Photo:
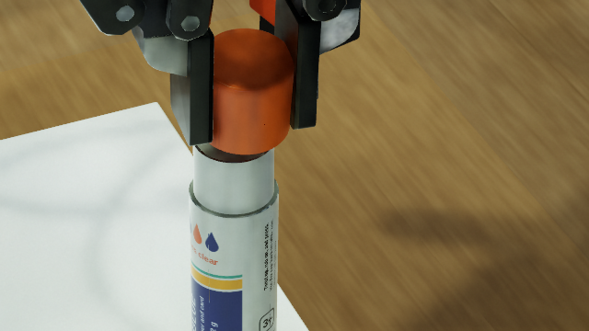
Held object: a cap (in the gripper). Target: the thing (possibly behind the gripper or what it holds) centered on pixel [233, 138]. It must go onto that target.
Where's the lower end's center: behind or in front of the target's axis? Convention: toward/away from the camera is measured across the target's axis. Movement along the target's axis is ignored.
In front
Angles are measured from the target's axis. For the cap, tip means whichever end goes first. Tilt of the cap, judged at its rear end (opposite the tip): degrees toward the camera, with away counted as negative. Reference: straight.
7°
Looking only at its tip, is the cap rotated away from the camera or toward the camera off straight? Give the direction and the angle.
Away from the camera, 7°
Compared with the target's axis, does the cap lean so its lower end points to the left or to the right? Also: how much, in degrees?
3° left
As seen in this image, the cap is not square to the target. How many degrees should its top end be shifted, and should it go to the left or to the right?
3 degrees, to the left
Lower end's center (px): (242, 122)
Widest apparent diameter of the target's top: 81 px
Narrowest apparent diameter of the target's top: 48 px
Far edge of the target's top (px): (233, 113)
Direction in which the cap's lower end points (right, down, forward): [-0.07, 0.70, 0.71]
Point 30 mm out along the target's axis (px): (233, 54)
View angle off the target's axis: 53°
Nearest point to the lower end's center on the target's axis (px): (233, 119)
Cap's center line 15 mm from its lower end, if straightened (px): (242, 80)
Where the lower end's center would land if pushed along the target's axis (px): (242, 140)
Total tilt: 8°
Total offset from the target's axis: 3 mm
